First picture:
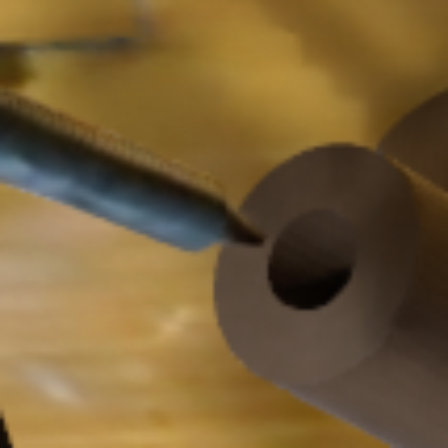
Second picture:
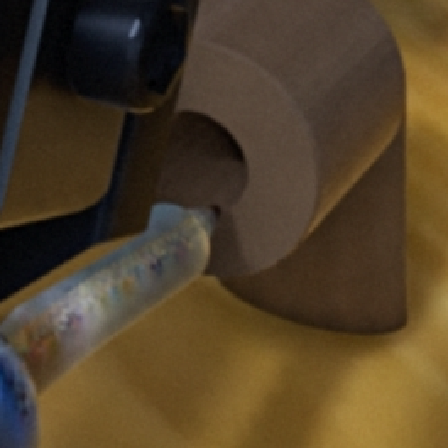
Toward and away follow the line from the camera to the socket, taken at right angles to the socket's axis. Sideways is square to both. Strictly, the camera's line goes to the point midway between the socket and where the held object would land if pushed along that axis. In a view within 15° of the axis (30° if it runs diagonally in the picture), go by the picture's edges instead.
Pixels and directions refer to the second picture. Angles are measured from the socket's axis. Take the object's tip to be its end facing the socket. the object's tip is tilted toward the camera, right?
no
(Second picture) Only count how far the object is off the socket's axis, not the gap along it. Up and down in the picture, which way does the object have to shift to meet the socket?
Up
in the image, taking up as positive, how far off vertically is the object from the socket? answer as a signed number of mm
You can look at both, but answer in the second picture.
-3.9 mm
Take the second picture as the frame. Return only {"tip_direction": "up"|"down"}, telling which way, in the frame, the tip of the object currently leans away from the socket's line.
{"tip_direction": "down"}
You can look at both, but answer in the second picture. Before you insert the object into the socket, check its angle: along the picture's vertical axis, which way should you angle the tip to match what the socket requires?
Up
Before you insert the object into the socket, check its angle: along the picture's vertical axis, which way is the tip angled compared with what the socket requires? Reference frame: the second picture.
Down
